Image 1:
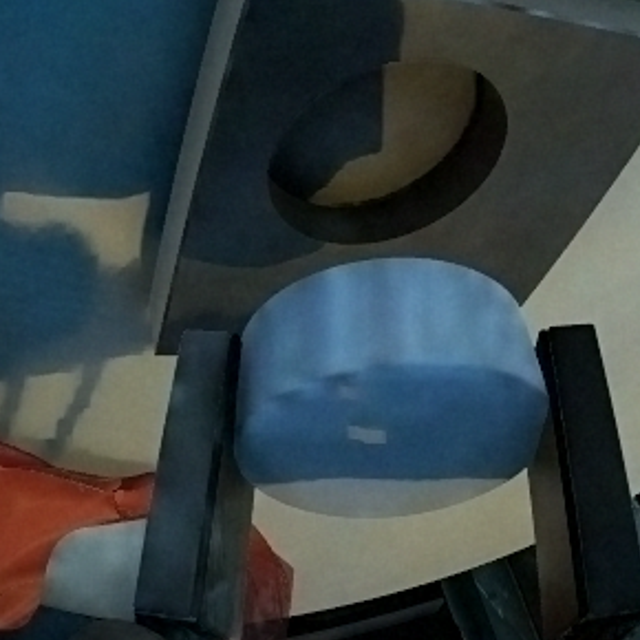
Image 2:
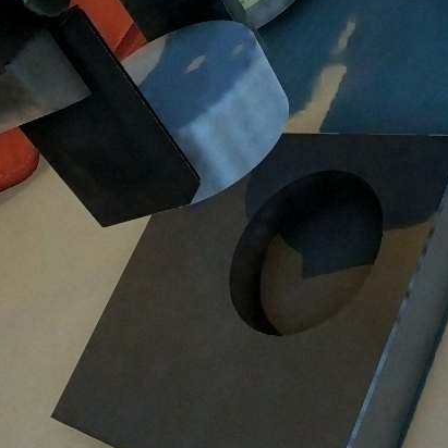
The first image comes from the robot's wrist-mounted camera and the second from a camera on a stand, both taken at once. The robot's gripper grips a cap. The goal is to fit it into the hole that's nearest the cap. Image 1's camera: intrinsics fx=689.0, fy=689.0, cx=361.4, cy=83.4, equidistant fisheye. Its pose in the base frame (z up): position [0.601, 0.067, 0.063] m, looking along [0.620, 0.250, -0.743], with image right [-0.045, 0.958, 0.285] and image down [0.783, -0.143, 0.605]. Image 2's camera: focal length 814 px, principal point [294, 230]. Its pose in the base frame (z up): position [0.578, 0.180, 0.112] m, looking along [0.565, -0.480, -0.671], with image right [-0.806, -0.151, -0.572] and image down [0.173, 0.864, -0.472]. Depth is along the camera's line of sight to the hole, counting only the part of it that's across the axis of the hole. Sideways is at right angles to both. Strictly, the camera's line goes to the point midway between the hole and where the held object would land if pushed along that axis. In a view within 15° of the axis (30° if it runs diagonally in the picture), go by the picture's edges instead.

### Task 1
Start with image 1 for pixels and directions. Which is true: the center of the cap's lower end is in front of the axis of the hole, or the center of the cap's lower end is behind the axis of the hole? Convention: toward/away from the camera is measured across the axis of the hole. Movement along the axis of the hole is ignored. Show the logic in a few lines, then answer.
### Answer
Image 1: leading end at [384, 359], hole at [392, 162]
Image 2: leading end at [200, 140], hole at [302, 249]
Let g be the gap along the axis, d the offset away from image 1's camera, and s the offset to the right in image 1
s ≈ -12.1 mm
In image 1 it looks 24.2 mm out along the axis: 0.75 g + 0.65 d + 0.05 s = 24.2
In image 2 it looks -4.4 mm across the axis (down is positive): 0.83 d + 0.55 s = -4.4
Solving: g = 30.7 mm, d = 2.7 mm
So: behind
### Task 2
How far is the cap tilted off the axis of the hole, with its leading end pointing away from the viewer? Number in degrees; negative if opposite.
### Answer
12
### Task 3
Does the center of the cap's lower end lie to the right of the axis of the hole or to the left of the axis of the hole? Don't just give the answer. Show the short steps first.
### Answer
Leading end at [384, 359], hole at [392, 162]
Gap along the axis ≈ 30.5 mm
Pushed straight in, it lands at [327, 200]
Its miss has a component of 74.5 px to the left
Scale that way ≈ 6.18 px/mm
Offset = 74.5 / 6.18 = 12.1 mm
So: left
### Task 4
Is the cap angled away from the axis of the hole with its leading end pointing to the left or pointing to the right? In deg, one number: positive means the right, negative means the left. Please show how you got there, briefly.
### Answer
Leading end at [384, 359]
10 mm back along its center line: [392, 419]
If it were straight, that would be at [407, 422]
The difference has a component of 12.5 px to the left
At about 7.81 px/mm, that's 12.5 / 7.81 = 1.6 mm
Its rear end leans asin(1.6 / 10) = 9° that way, so its leading end points to the right
So: 9
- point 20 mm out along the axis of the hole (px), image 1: [436, 258]
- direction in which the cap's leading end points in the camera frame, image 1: [-0.08, -0.50, 0.86]
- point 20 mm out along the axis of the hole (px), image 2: [246, 204]
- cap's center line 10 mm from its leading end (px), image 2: [177, 103]
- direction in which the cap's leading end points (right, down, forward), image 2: [0.40, 0.67, 0.63]
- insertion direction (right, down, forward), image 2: [0.57, 0.47, 0.67]
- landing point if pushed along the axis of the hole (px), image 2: [286, 212]
